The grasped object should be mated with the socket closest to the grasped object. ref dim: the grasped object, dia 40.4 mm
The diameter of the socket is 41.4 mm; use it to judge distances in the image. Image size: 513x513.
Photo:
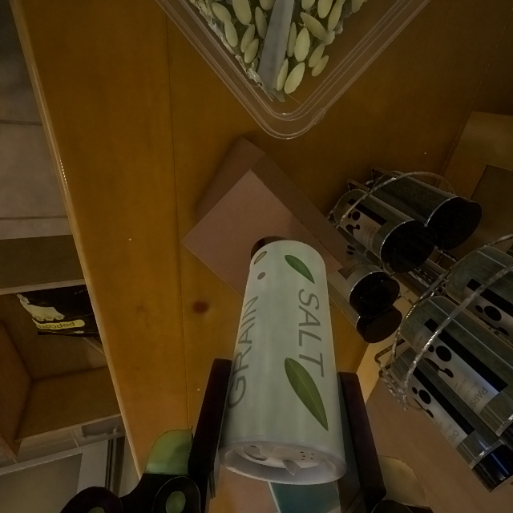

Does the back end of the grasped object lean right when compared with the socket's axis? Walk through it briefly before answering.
Leading end at (287, 267)
50 mm back along its center line: (283, 348)
If it were straight, that would be at (260, 339)
The difference has a component of 25.4 px right
At about 2.43 px/mm, that's 25.4 / 2.43 = 10.5 mm
Its back end leans asin(10.5 / 50) = 12° that way, so its leading end points left
So: Yes

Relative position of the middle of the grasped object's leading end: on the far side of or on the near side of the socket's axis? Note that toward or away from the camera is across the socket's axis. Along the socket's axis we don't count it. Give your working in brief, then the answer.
Leading end at (287, 267), socket at (278, 261)
Gap along the axis ≈ 35.7 mm
Pushed straight in, it lands at (299, 234)
Its miss has a component of 32.6 px to the near side
Scale that way ≈ 1.21 px/mm
Offset = 32.6 / 1.21 = 26.9 mm
So: Near side

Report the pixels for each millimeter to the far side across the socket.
1.1

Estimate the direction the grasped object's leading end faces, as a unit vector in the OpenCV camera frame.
[0.11, -0.64, 0.76]
